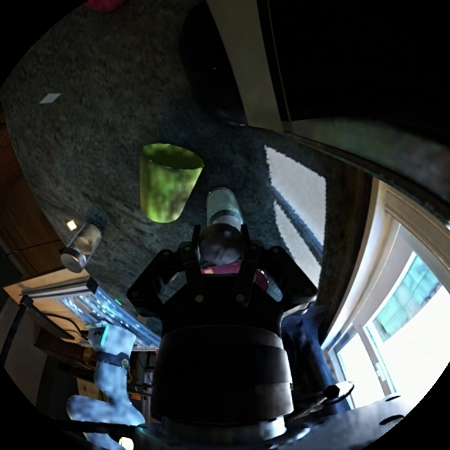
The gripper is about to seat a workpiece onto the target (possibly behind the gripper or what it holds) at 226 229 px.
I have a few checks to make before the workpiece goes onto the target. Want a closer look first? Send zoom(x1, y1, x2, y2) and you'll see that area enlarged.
zoom(170, 180, 270, 280)
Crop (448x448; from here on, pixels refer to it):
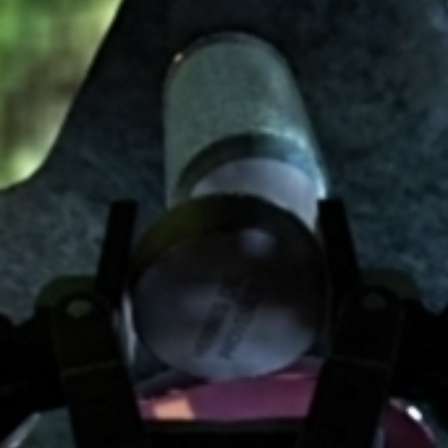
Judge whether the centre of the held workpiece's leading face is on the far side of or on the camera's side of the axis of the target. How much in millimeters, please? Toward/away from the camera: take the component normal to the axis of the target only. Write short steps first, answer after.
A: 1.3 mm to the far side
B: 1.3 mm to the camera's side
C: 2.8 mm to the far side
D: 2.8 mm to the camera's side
Leading end at (227, 272), target at (253, 221)
Gap along the axis ≈ 22.4 mm
Pushed straight on, it lands at (220, 217)
Its miss has a component of 9.1 px towards the camera
Scale that way ≈ 3.22 px/mm
Offset = 9.1 / 3.22 = 2.8 mm
So: D
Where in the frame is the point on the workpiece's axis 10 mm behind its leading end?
(228, 299)
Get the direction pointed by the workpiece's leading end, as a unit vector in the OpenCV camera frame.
[-0.04, -0.55, 0.83]
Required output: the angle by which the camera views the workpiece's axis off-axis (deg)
38 degrees
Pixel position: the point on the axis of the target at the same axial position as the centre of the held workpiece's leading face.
(263, 276)
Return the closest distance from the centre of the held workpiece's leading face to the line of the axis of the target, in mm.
8.7 mm
